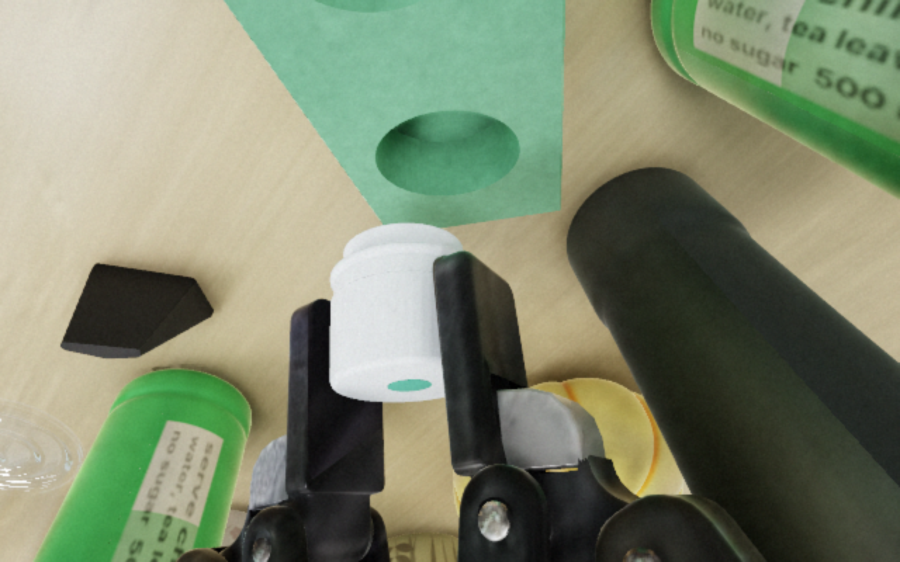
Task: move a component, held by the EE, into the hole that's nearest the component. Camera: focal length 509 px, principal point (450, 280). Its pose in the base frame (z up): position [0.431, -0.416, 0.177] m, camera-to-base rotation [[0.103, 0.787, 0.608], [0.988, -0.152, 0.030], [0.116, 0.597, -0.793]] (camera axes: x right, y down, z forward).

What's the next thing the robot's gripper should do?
Swing the component's tail end 5° further from the camera, pivoting on its leading end. Move the component 11.1 mm to the right. Then guide it straight in.
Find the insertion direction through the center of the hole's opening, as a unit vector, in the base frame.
[-0.53, 0.09, -0.85]
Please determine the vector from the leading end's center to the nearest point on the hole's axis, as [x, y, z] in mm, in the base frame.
[1.3, 11.0, 0.3]
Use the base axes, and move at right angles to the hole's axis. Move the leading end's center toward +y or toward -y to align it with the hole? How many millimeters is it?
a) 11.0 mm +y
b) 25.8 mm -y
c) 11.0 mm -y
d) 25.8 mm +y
a
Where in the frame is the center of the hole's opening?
(447, 158)
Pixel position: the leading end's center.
(403, 254)
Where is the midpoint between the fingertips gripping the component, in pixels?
(402, 290)
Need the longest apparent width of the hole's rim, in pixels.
145
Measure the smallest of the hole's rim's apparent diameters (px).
84
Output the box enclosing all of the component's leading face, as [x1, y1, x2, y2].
[343, 222, 462, 280]
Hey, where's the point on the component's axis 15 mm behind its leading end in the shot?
(406, 319)
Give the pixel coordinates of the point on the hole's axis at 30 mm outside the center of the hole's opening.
(457, 277)
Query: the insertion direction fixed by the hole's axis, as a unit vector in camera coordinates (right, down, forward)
[-0.07, -0.93, 0.35]
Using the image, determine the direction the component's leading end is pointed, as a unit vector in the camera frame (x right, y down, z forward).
[-0.08, -0.90, 0.44]
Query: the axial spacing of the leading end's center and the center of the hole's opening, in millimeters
24.2
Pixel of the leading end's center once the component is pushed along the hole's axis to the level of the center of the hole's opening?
(400, 159)
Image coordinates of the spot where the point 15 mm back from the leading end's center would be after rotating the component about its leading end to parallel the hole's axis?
(406, 321)
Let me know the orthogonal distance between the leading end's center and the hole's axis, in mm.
11.1
